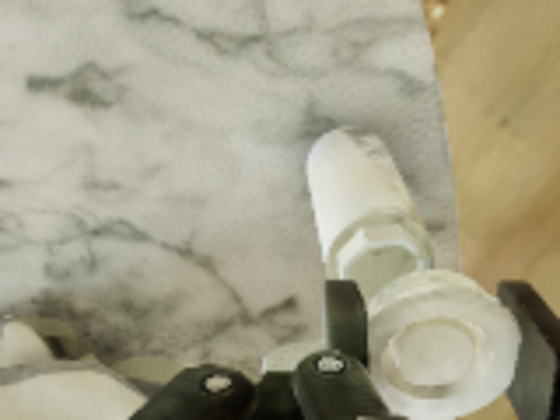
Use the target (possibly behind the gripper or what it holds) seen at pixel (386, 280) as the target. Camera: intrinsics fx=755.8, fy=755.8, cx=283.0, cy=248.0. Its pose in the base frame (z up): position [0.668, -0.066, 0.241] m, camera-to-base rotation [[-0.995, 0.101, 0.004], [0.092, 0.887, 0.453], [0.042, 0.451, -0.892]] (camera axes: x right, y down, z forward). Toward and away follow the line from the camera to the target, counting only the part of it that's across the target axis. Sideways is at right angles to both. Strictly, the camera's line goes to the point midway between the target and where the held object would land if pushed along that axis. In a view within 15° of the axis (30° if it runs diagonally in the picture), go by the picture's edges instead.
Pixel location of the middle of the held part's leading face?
(427, 322)
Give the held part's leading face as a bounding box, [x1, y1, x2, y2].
[362, 268, 493, 371]
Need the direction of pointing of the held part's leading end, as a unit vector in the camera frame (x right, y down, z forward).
[0.01, -0.54, 0.84]
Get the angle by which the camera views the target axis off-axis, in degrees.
31°
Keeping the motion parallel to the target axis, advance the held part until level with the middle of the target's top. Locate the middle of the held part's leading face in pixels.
(408, 274)
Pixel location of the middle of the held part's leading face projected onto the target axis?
(402, 329)
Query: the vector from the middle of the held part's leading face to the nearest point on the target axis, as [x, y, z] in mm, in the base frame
[5.5, 1.1, 0.0]
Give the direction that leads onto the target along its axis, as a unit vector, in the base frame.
[0.00, 0.00, -1.00]
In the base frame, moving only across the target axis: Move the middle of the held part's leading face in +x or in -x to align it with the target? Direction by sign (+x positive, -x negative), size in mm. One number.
5
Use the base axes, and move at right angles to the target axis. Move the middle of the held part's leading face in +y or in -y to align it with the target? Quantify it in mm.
+y, 1 mm
